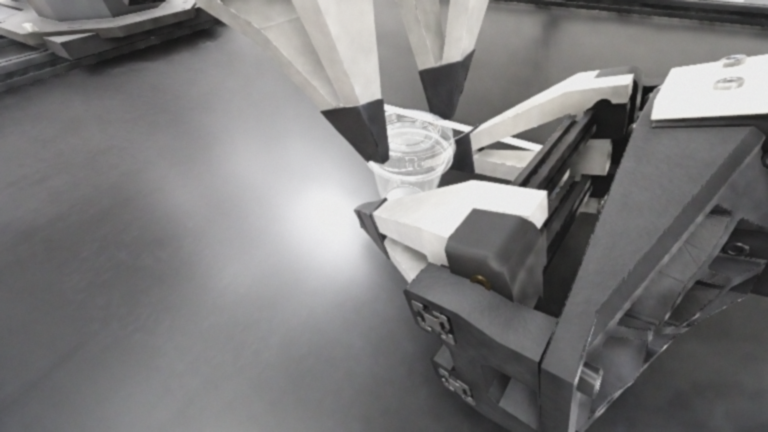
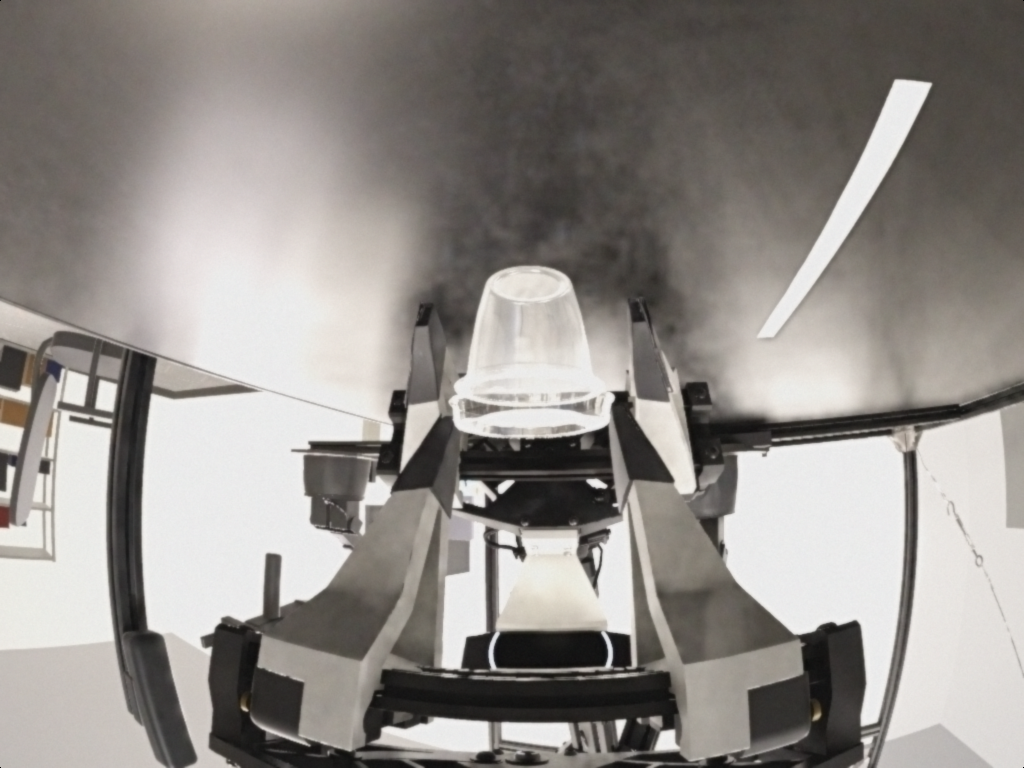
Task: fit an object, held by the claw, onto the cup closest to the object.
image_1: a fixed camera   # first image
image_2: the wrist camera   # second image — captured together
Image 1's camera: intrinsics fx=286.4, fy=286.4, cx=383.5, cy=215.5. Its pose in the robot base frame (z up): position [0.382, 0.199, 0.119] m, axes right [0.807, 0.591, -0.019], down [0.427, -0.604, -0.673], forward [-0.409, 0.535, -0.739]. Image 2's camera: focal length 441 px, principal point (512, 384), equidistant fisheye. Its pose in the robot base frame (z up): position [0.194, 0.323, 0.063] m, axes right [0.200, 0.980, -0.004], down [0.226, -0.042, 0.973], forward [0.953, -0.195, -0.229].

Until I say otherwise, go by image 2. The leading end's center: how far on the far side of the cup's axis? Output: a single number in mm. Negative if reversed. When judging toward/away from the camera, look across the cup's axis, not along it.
-2.3

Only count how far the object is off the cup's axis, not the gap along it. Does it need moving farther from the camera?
Yes.

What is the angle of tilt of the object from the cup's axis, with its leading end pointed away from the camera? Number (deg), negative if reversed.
0.6

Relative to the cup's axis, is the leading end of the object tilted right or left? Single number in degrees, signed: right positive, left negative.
-1.2
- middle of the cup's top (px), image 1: (408, 151)
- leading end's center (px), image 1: (406, 142)
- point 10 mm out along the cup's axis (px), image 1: (409, 133)
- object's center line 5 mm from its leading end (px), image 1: (406, 133)
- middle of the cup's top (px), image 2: (529, 393)
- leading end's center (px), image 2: (531, 402)
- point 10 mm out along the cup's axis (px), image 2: (529, 426)
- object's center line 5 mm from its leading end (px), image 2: (532, 420)
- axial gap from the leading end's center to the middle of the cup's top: 3.4 mm
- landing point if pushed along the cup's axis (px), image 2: (531, 391)
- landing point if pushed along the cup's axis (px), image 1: (406, 148)
